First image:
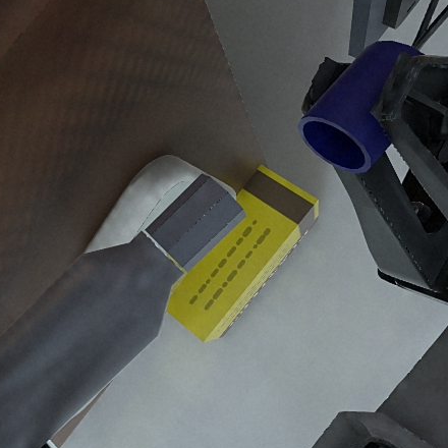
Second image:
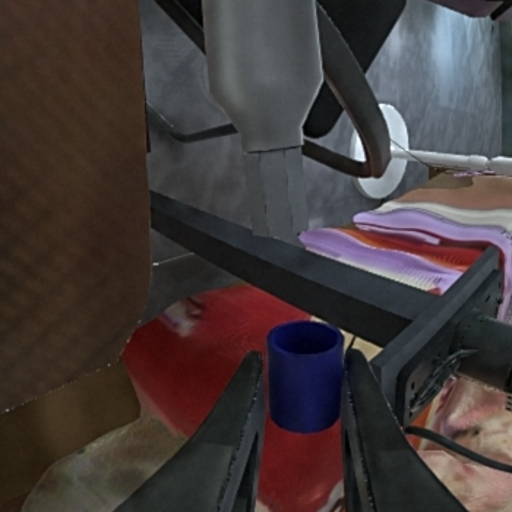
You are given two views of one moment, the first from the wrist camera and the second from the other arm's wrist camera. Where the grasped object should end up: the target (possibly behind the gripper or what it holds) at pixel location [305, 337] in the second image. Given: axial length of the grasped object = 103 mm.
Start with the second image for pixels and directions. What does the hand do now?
Swing the grasped object's tail end 7.0° right, pivoting on its leading end. Move the grasped object 6 mm right and 8 mm toward the camera. Then guide it straight in.
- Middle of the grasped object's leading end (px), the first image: [224, 194]
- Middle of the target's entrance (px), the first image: [333, 145]
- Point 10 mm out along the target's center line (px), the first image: [302, 178]
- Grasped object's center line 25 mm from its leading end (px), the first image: [144, 271]
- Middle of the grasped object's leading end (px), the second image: [281, 229]
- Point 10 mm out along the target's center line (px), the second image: [306, 298]
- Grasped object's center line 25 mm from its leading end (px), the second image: [268, 120]
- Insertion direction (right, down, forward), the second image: [-0.02, 0.99, 0.12]
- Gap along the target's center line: 24 mm
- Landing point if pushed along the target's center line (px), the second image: [281, 321]
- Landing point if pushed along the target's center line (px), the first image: [294, 118]
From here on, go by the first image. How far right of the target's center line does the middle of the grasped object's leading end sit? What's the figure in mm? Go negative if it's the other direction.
-10
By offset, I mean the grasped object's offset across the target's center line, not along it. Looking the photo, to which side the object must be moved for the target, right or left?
Right
